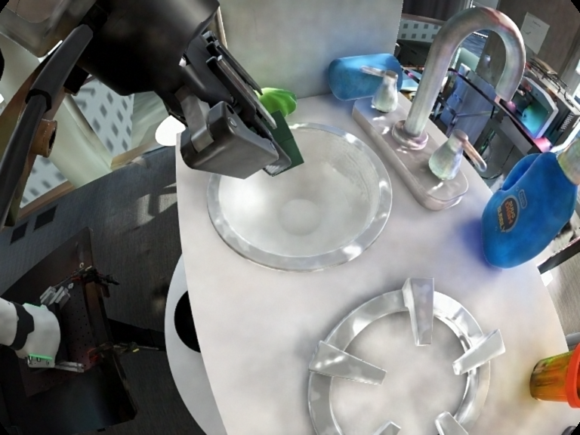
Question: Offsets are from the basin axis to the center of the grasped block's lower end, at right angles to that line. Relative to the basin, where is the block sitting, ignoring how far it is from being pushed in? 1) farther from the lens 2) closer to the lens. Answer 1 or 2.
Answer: 1

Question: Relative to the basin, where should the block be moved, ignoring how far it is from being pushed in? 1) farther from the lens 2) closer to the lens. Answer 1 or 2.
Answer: 2

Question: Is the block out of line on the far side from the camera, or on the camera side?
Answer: On the far side from the camera, 23.0 mm.

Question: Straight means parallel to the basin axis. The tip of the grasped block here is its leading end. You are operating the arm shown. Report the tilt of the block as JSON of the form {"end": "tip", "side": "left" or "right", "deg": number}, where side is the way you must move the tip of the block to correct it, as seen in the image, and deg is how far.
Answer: {"end": "tip", "side": "left", "deg": 14}

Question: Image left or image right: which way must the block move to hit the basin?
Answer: Image right

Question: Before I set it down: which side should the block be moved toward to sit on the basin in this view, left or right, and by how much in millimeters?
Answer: Right, 13.6 millimeters

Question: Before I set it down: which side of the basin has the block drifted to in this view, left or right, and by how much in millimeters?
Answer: Left, 13.6 millimeters

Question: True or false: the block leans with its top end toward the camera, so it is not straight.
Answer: True

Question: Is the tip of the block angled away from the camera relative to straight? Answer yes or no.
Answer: yes

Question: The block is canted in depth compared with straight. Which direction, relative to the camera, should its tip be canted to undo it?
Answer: Toward the camera
